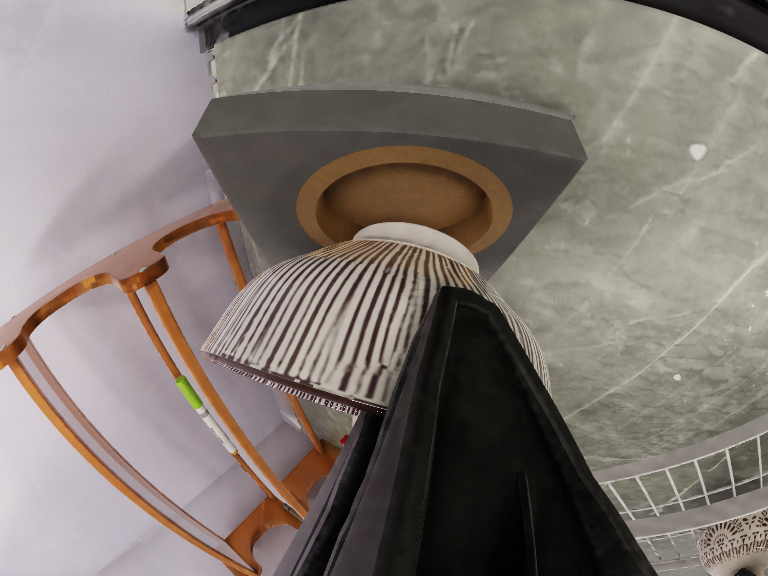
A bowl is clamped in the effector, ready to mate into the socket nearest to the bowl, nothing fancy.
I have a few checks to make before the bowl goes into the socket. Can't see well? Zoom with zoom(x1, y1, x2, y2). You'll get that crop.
zoom(220, 30, 680, 490)
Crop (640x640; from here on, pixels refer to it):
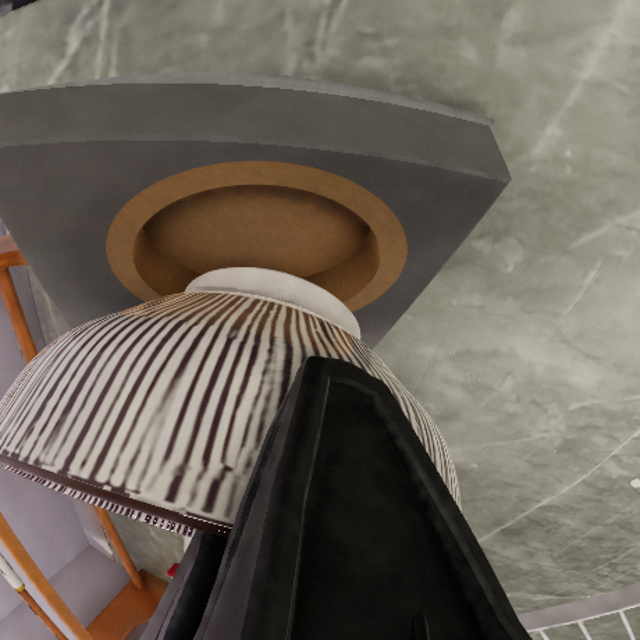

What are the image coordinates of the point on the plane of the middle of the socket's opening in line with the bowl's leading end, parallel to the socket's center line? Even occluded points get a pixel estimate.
(270, 255)

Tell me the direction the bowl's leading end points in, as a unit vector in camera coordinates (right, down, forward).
[0.27, -0.88, 0.39]

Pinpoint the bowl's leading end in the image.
(270, 321)

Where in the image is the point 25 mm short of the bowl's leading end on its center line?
(248, 405)

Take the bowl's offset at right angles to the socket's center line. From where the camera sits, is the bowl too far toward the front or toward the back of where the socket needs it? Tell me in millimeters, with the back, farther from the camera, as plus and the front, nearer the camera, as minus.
-7.0 mm

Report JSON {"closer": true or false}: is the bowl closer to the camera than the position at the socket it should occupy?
{"closer": true}

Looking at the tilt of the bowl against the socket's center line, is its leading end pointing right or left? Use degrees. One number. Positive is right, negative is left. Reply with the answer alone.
13.2

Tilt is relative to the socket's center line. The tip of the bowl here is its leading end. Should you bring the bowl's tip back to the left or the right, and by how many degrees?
The left, 13.2°

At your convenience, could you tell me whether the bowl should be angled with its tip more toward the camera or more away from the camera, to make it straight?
Toward

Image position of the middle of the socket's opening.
(256, 267)

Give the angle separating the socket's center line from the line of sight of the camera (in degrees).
58.0
